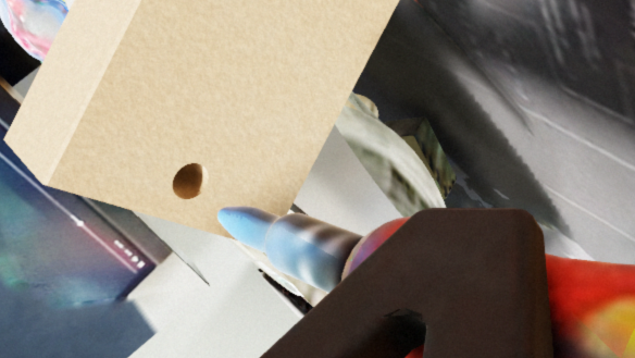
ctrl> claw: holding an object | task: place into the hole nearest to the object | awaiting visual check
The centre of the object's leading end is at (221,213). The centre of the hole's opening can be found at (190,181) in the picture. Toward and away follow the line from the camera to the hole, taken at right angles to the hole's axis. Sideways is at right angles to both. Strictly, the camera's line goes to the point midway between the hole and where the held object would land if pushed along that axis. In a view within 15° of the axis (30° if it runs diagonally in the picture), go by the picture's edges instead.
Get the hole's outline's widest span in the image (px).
40 px

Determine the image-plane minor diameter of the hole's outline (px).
32 px

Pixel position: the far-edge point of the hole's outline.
(202,191)

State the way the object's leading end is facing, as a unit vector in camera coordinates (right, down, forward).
[-0.70, -0.17, 0.70]

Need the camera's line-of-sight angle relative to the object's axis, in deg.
39 degrees

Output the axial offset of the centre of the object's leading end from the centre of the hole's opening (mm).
15.4 mm

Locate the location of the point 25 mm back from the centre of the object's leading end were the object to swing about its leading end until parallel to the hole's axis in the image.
(316,296)

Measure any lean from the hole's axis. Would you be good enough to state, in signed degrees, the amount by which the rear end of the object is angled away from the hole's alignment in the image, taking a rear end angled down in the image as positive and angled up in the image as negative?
-12°

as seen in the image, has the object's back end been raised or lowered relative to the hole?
it's been raised.

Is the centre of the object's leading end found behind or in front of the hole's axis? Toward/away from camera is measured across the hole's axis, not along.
In front

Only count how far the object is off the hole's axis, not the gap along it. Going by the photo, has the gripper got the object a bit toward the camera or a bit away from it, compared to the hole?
A bit toward the camera, 3.5 mm.
